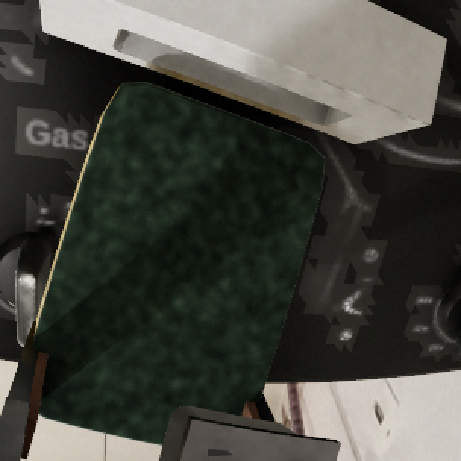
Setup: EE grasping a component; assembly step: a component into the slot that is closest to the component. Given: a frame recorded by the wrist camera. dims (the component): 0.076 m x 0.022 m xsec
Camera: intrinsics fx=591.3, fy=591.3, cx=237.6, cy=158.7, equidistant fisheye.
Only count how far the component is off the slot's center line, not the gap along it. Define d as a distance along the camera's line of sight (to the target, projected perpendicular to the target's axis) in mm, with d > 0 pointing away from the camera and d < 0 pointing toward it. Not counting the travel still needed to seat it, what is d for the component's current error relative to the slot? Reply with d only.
14.2
